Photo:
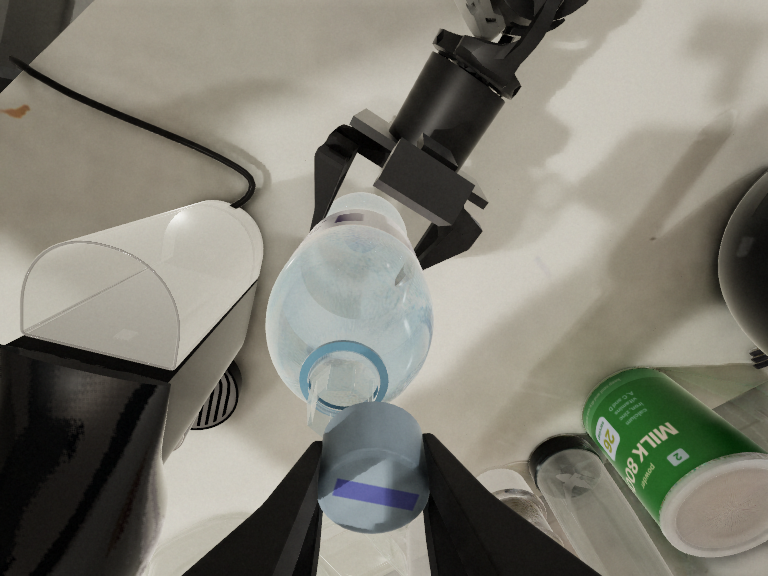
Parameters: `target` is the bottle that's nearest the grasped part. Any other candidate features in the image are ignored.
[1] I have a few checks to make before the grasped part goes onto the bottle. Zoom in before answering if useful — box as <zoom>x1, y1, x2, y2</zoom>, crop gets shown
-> <zoom>270, 330, 480, 540</zoom>
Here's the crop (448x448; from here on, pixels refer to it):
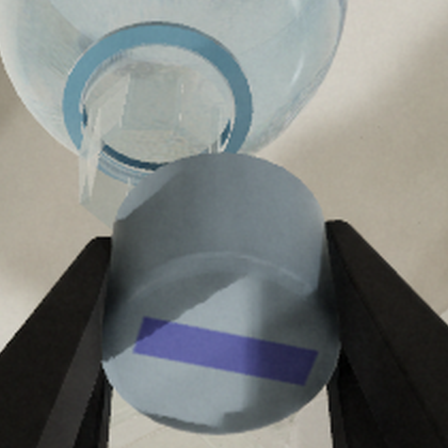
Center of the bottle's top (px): (149, 181)
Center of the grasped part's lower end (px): (219, 241)
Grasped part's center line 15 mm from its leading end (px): (220, 337)
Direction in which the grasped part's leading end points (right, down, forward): [-0.04, -0.35, 0.93]
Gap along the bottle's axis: 15.2 mm
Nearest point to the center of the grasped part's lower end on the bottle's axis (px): (140, 256)
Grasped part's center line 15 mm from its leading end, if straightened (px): (220, 335)
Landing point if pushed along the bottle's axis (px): (219, 168)
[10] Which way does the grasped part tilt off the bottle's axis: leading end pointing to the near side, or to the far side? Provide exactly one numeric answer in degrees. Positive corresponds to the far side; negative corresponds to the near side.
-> -1
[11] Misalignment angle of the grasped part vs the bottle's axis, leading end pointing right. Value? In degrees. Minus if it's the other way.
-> 0
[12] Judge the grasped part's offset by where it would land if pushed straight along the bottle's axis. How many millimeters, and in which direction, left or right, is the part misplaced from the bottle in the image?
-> 10.4 mm, right
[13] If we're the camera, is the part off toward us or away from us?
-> toward us
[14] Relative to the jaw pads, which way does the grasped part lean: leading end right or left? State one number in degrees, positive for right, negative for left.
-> 0
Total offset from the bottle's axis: 10.9 mm
